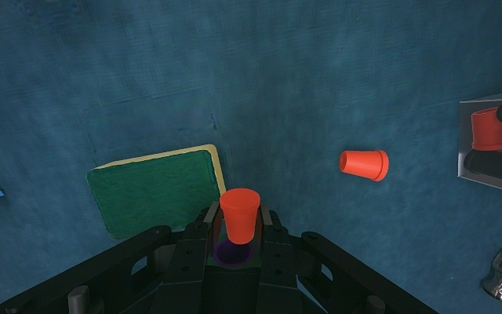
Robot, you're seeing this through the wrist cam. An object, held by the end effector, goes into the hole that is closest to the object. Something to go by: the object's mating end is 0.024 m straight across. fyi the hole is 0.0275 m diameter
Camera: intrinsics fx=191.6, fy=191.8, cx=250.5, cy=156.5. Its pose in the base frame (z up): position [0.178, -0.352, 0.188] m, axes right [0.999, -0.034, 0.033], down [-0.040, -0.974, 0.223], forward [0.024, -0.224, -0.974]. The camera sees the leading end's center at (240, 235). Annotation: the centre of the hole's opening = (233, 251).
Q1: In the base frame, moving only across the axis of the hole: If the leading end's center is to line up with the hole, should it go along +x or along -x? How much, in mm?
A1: -x, 7 mm
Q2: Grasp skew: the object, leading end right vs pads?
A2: yes
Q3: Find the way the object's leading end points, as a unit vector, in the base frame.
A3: [-0.03, -1.00, -0.09]
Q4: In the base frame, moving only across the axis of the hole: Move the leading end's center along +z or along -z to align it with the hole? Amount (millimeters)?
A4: -z, 2 mm
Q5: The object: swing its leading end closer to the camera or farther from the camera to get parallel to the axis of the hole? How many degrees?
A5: closer, 5.0 degrees
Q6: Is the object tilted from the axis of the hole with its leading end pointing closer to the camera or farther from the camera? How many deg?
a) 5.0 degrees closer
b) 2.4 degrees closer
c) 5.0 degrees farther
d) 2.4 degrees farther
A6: c
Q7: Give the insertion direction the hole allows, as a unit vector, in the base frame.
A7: [0.00, -1.00, 0.00]
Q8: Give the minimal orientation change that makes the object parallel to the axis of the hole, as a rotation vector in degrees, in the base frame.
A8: [-5, 0, 1]
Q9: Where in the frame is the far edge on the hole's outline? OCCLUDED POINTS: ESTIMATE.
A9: (233, 240)
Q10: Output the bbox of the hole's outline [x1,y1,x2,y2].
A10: [216, 240, 250, 264]
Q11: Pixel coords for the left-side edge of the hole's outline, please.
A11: (216, 252)
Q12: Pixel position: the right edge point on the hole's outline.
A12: (250, 249)
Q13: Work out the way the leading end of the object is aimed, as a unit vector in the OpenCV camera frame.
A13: [0.01, 0.95, 0.31]
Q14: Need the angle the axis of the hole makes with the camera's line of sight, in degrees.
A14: 51.3 degrees
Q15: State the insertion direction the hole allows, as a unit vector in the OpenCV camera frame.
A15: [0.03, 0.97, 0.22]
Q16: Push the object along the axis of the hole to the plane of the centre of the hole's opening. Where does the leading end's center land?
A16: (241, 252)
